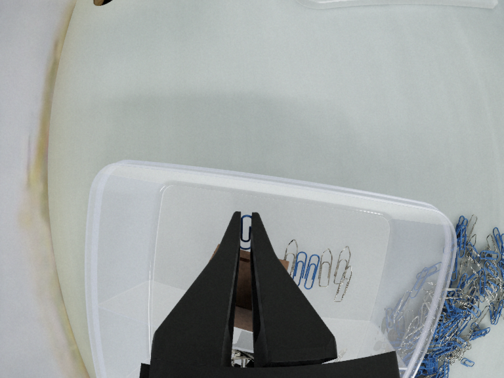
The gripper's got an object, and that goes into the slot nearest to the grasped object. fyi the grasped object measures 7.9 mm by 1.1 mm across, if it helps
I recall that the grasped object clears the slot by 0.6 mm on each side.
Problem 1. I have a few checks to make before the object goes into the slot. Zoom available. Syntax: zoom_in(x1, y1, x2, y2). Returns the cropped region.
zoom_in(200, 180, 300, 280)
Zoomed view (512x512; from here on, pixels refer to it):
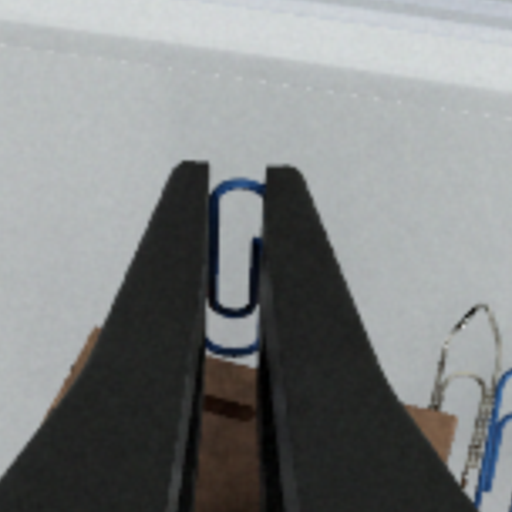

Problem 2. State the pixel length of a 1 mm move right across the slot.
9.0

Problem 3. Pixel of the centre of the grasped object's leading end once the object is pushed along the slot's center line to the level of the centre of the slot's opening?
[230, 379]

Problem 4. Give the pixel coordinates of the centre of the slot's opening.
[215, 405]

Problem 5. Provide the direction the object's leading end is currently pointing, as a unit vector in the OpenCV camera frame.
[-0.04, 0.78, 0.63]

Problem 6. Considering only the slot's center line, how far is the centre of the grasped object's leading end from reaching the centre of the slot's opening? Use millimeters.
4.3 mm

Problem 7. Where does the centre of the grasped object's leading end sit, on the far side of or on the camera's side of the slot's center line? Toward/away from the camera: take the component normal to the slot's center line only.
far side

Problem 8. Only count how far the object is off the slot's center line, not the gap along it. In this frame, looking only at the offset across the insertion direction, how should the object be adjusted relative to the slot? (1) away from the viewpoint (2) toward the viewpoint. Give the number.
2

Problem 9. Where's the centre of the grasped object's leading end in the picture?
[231, 355]

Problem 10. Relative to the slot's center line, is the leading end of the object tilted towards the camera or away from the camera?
away

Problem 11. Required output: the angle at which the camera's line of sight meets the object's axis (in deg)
37

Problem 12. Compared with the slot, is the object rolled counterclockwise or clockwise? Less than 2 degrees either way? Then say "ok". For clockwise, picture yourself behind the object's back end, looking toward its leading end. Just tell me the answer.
counterclockwise

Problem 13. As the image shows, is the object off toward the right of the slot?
Yes

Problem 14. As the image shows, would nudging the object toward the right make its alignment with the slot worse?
Yes
